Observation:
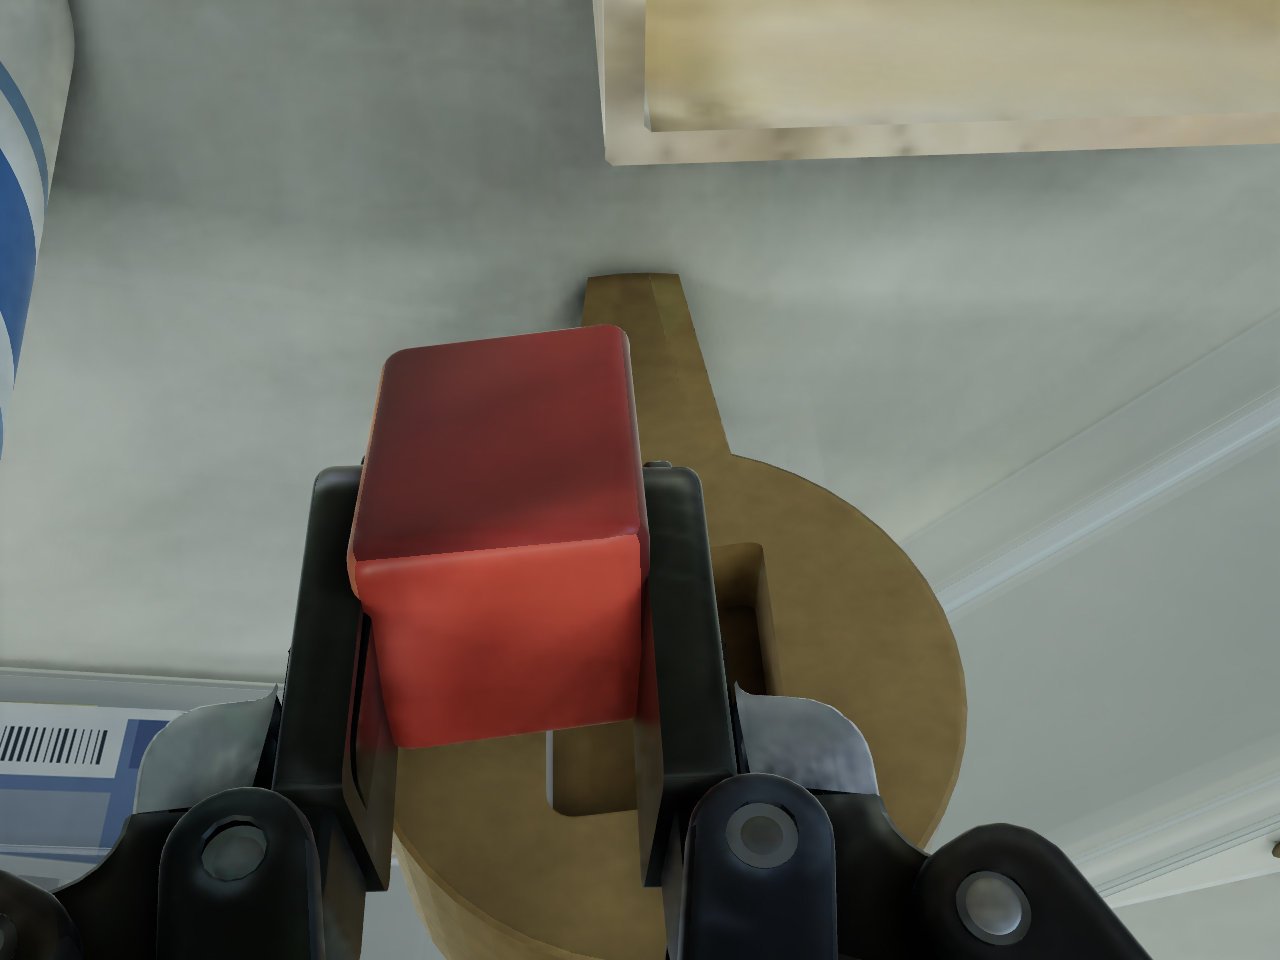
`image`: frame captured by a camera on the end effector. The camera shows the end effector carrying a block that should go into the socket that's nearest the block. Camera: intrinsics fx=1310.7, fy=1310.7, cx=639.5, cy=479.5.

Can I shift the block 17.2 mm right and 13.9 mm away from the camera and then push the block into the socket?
Not yet. Tilt the block's back end 11 deg towards the camera, pivoting on its leading end. Then make that move, and guide it straight in.
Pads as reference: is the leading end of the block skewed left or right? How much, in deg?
3 deg right
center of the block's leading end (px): (522, 622)
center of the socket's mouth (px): (662, 669)
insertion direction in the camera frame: [0.00, 0.65, 0.76]
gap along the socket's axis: 33.9 mm
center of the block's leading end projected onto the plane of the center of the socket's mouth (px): (541, 765)
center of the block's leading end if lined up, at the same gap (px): (665, 518)
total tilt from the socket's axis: 11 deg
